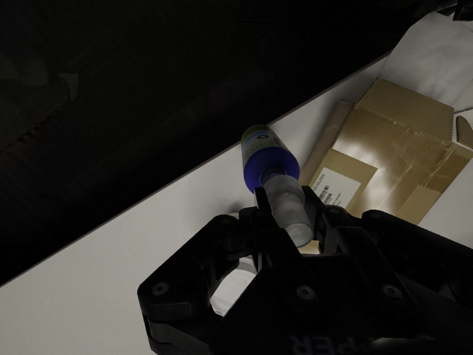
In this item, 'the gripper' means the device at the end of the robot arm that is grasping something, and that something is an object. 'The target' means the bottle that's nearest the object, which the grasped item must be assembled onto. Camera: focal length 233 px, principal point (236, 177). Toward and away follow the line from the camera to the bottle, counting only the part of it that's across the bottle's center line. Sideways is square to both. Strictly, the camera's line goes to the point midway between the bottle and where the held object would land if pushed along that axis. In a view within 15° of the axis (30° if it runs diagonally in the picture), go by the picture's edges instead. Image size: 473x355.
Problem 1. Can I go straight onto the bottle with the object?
Not yet. Tilt the object's back end 6° closer to the camera, pivoting on its leading end. Shift the object 1.5 mm left and 2.7 mm farther from the camera. Then slide it straight on.

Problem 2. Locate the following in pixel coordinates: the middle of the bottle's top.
(275, 184)

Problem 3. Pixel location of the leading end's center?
(281, 192)

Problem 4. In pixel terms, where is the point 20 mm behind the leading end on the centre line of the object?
(287, 208)

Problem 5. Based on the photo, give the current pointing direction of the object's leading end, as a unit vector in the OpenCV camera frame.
[-0.02, -0.48, 0.88]

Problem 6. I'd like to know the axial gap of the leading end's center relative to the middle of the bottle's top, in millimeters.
21.0

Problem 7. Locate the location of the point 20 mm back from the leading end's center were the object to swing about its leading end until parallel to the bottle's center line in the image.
(287, 205)

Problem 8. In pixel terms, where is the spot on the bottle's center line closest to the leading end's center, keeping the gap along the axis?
(280, 196)

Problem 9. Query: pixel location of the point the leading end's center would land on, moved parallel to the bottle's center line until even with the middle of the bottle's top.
(276, 181)

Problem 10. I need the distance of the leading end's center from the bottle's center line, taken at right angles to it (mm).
3.1
